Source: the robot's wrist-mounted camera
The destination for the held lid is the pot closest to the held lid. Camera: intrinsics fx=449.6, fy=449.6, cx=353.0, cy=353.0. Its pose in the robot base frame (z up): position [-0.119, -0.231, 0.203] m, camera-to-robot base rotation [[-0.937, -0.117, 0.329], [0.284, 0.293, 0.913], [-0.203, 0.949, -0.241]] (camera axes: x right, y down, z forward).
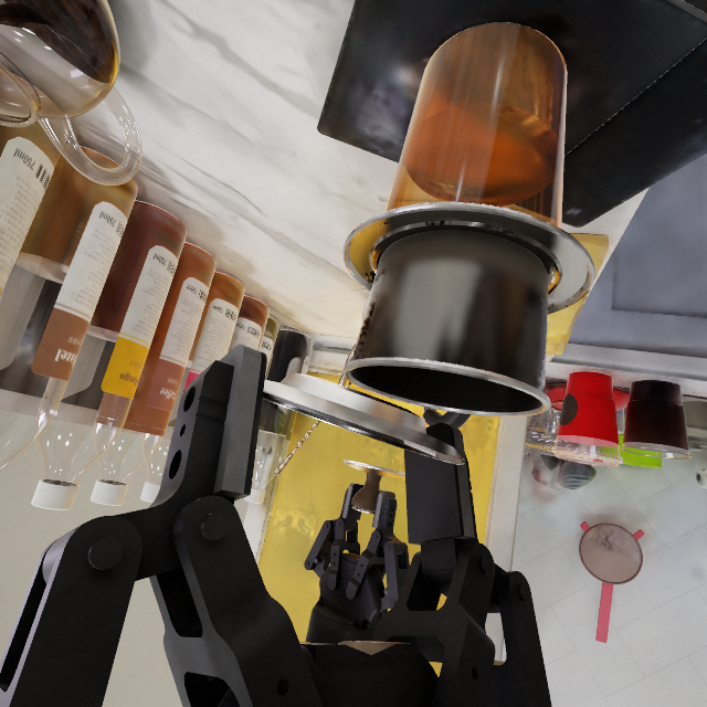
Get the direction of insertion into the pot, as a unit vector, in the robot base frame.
[0.00, 0.00, -1.00]
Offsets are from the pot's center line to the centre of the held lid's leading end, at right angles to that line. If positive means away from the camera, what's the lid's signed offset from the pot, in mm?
-29.0 mm
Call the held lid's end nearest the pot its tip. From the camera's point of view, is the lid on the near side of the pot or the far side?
The near side.
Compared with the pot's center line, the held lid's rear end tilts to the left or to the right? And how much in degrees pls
8° left
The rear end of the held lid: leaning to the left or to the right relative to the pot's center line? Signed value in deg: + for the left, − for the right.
8
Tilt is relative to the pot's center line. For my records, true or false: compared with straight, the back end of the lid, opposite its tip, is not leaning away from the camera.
False
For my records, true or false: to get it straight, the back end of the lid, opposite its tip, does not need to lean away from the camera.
True
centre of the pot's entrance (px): [440, 394]
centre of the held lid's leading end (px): [357, 392]
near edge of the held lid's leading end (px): [349, 387]
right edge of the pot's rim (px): [538, 412]
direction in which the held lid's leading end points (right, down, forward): [0.33, -0.94, 0.11]
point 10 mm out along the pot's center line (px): [436, 420]
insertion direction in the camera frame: [0.20, -0.95, 0.24]
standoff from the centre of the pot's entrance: 10.1 mm
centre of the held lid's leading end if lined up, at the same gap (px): [436, 421]
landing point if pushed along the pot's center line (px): [364, 361]
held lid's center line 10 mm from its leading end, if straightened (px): [351, 424]
